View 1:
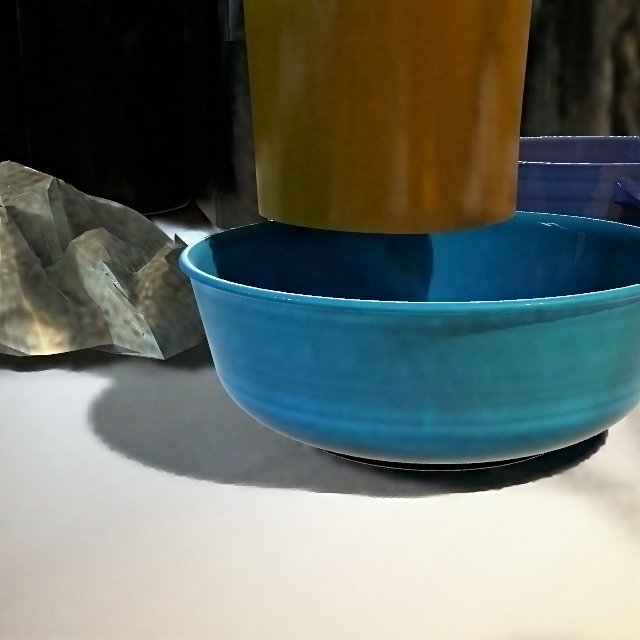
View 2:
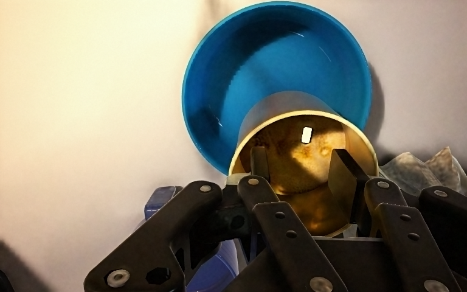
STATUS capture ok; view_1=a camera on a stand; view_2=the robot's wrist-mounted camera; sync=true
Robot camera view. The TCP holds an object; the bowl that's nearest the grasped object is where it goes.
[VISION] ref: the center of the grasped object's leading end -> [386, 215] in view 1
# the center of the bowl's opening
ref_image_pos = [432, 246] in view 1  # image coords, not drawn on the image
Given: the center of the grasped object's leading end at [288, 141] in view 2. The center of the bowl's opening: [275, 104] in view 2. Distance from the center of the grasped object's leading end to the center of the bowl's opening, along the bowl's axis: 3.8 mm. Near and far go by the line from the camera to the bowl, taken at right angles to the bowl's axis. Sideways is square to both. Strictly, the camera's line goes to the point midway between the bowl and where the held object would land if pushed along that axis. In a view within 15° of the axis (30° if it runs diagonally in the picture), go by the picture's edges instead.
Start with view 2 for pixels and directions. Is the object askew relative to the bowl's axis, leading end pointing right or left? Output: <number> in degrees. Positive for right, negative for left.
+0.8
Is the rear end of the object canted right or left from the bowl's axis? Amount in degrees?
Left, 0.8 degrees
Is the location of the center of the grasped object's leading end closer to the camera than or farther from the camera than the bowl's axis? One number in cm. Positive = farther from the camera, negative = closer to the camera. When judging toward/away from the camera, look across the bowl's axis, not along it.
+2.45
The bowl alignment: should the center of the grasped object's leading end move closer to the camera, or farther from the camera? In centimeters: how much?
Closer, 2.45 cm
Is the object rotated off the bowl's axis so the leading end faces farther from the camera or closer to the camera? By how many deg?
Closer, 1.3 degrees
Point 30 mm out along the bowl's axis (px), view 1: [433, 115]
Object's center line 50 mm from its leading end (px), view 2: [300, 179]
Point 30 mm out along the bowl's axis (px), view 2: [280, 118]
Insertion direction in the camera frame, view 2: [0.04, -0.36, 0.93]
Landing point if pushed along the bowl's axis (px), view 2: [287, 139]
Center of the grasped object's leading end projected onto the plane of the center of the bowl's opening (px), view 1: [386, 230]
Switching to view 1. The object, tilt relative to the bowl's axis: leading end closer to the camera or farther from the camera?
Closer
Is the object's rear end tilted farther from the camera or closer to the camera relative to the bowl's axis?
Farther
